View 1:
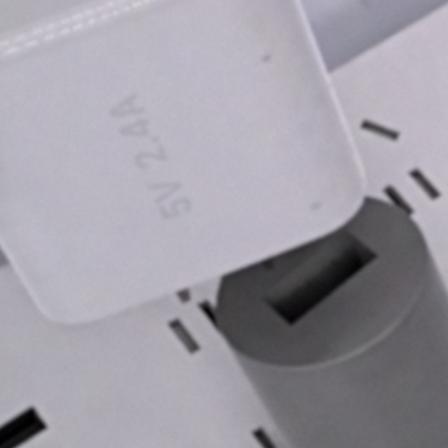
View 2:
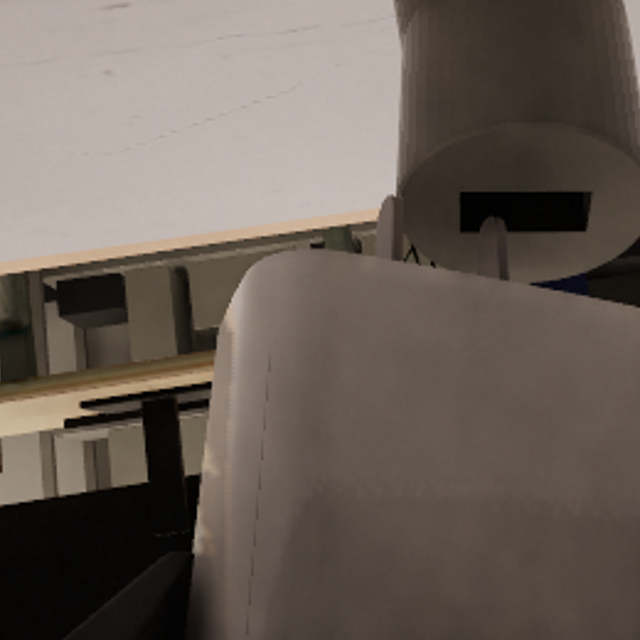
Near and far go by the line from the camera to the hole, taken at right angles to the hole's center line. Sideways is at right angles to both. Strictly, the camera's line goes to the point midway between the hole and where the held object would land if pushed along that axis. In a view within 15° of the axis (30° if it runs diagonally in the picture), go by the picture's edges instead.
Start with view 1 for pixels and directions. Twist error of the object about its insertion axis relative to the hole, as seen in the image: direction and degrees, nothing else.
clockwise 23°
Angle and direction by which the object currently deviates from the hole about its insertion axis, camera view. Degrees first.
23° clockwise
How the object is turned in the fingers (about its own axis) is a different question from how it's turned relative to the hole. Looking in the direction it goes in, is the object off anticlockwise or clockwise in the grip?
clockwise
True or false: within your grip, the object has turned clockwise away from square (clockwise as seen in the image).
True
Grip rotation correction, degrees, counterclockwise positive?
+22°
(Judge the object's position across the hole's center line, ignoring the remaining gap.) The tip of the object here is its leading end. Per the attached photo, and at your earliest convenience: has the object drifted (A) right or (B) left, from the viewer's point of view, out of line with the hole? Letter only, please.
B
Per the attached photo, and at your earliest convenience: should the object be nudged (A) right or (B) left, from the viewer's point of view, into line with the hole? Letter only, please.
A
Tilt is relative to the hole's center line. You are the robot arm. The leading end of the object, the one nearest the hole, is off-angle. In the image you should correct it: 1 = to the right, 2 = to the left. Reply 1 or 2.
1
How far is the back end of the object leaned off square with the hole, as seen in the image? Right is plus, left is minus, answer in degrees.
2°
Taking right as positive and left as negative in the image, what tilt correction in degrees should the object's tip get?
2°
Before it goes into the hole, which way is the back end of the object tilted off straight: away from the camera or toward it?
The back end is tilted 4° toward the camera.
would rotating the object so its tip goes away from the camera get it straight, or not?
no
